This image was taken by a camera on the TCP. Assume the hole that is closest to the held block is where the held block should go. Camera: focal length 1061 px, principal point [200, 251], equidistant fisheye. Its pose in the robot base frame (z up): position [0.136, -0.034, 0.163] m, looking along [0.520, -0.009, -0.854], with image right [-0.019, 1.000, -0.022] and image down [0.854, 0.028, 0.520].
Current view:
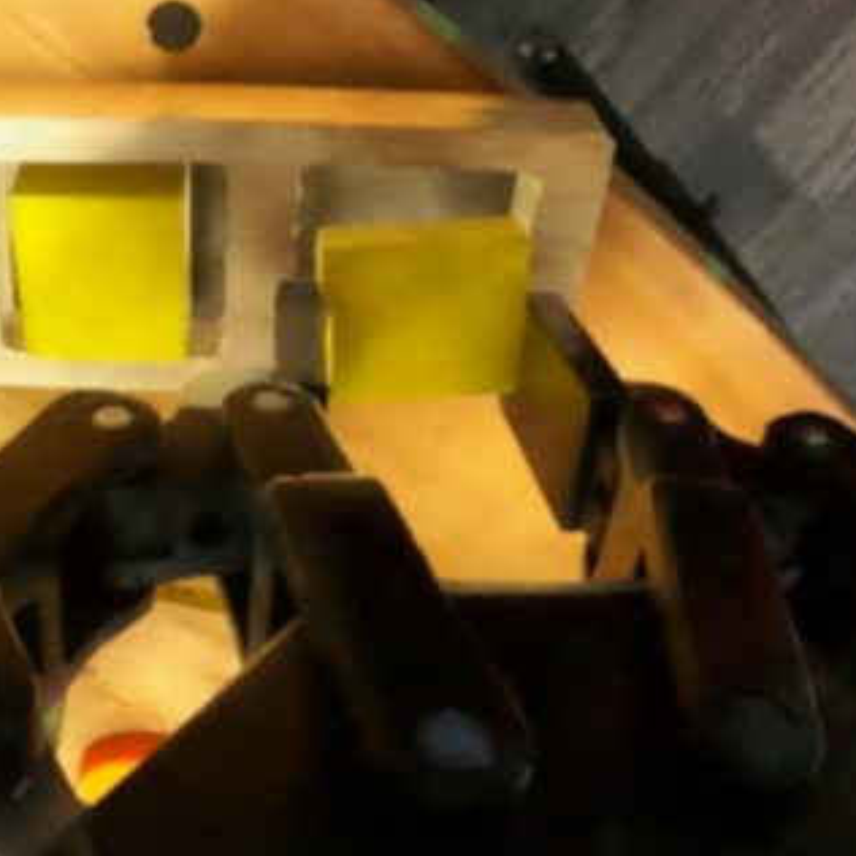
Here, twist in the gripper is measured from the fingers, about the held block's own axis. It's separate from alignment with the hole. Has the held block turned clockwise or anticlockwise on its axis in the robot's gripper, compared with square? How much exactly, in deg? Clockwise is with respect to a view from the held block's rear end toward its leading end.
7° anticlockwise
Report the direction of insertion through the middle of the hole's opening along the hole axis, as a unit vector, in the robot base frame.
[0.00, 0.00, -1.00]
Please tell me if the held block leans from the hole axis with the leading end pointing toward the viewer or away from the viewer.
Away
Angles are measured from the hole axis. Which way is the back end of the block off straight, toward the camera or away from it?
Toward the camera, by 11°.
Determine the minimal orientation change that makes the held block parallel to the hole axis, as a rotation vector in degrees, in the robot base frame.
[-1, 11, 0]
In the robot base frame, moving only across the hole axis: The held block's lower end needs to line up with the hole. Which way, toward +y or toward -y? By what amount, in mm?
0.3 mm +y
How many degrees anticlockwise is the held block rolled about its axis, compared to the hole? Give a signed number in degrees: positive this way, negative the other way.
6
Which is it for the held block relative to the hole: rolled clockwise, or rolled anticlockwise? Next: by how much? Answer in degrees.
6° anticlockwise
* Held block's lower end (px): [415, 298]
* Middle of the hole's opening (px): [410, 269]
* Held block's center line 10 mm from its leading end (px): [425, 323]
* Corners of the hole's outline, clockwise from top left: [301, 162], [541, 172], [502, 362], [285, 359]
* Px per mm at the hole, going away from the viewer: 5.0
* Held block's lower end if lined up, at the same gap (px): [417, 299]
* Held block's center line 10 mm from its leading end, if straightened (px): [425, 334]
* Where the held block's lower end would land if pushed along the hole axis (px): [408, 268]
